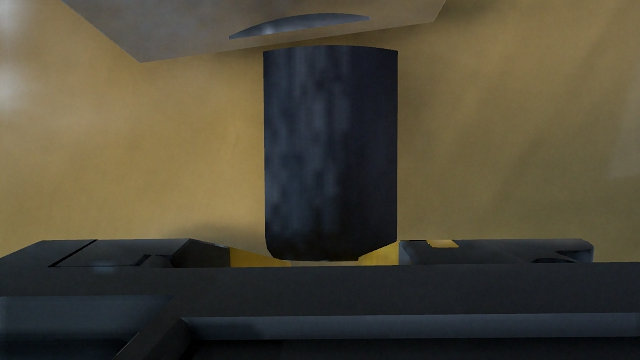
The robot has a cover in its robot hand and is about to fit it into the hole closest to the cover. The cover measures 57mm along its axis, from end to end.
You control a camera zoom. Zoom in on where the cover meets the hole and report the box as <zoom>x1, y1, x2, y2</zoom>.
<zoom>150, 0, 510, 360</zoom>
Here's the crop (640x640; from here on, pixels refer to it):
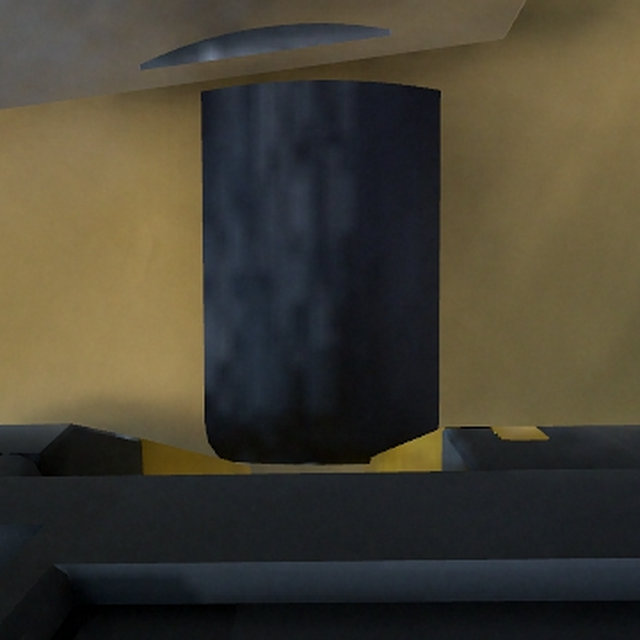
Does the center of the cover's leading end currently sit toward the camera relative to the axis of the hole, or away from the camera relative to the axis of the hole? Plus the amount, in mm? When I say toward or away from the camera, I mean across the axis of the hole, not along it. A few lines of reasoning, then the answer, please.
Leading end at [321, 86], hole at [263, 40]
Gap along the axis ≈ 5.6 mm
Pushed straight in, it lands at [315, 50]
Its miss has a component of 18.6 px away from the camera
Scale that way ≈ 3.46 px/mm
Offset = 18.6 / 3.46 = 5.4 mm
=> Away, 5.4 mm
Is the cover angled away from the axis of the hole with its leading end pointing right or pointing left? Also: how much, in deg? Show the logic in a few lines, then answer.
Leading end at [321, 86]
50 mm back along its center line: [320, 419]
If it were straight, that would be at [370, 422]
The difference has a component of 48.6 px left
At about 6.79 px/mm, that's 48.6 / 6.79 = 7.2 mm
Its back end leans asin(7.2 / 50) = 8° that way, so its leading end points right
=> Right, 8 degrees
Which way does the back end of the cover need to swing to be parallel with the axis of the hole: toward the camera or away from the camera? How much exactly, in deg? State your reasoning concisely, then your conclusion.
If it were straight, the cover would be seen about 66° from end-on
It's seen about 73° from end-on
Its back end leans 73 - 66 = 7° away from the camera, so its leading end points toward the camera
=> Toward, 7 degrees
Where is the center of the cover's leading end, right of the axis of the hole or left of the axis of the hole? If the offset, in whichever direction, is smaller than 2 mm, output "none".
Right
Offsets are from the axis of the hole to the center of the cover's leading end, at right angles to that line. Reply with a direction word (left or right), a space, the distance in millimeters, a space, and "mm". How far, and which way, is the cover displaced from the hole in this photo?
right 7.3 mm
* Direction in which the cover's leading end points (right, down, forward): [0.00, -1.00, -0.05]
